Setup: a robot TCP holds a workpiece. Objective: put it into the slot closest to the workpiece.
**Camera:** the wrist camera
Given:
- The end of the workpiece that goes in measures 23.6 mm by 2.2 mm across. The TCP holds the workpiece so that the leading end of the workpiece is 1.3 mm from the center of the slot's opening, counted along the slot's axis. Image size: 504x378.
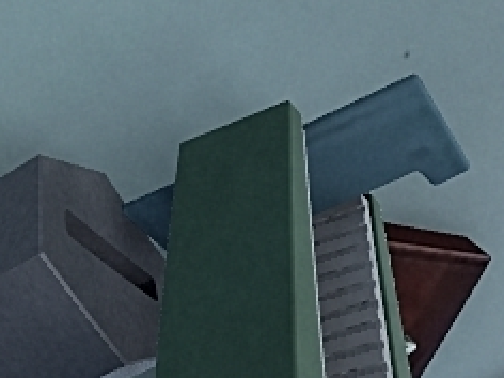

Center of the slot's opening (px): (113, 257)
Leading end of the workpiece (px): (152, 238)
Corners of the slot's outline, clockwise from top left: (64, 206), (154, 278), (159, 303), (65, 232)
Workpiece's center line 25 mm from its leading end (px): (256, 199)
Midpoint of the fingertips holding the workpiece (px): (286, 190)
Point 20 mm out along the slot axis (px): (201, 209)
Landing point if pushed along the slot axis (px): (147, 240)
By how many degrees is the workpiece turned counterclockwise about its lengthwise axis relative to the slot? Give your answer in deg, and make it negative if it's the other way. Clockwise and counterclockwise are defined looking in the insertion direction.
-2.2
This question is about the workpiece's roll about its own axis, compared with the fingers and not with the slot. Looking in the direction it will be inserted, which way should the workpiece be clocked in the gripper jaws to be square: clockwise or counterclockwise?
Counterclockwise
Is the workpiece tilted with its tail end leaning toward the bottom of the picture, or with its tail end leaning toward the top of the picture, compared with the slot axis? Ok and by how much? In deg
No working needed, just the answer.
7.6° down
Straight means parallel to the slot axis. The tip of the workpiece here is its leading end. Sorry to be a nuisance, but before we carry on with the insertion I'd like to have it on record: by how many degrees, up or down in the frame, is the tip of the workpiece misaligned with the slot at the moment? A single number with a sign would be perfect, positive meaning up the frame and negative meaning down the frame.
+7.6°
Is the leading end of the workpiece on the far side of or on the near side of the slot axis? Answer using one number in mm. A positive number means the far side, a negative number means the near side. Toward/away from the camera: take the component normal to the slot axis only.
19.0
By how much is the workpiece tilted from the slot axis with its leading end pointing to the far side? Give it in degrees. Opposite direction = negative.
7.4
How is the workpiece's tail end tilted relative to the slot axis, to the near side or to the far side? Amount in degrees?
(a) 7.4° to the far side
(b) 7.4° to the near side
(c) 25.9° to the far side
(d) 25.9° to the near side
b
